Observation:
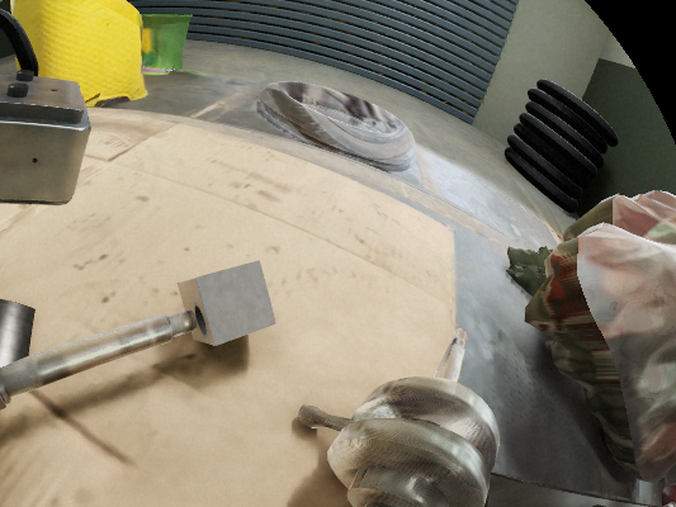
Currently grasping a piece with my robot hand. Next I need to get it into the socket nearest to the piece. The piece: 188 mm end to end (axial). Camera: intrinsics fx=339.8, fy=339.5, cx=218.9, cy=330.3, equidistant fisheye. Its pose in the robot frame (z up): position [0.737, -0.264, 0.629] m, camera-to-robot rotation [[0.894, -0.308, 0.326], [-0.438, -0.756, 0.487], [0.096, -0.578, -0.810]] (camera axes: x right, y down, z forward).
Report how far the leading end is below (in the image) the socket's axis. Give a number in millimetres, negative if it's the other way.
-1.7
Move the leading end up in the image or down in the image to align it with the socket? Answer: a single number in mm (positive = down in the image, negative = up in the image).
+1.7
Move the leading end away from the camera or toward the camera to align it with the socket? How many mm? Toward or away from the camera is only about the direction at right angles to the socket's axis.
Unclear from this view: probably between 6.0 mm toward and 5.0 mm away. I'd look again from closer, or from another side.
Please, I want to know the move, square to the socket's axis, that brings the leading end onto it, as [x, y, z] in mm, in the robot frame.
[0.0, -1.9, -0.3]
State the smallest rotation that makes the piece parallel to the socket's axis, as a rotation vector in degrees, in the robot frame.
[0, -2, 0]
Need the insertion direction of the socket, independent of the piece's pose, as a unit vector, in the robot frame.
[1.00, 0.00, 0.00]
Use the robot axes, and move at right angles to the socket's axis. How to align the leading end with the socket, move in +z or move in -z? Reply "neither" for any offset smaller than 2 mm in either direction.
neither
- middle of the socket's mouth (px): (200, 320)
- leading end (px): (193, 319)
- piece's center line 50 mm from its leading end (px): (111, 345)
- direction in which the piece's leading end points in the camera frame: [0.89, -0.29, 0.35]
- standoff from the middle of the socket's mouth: 3.6 mm
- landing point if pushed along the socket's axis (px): (199, 317)
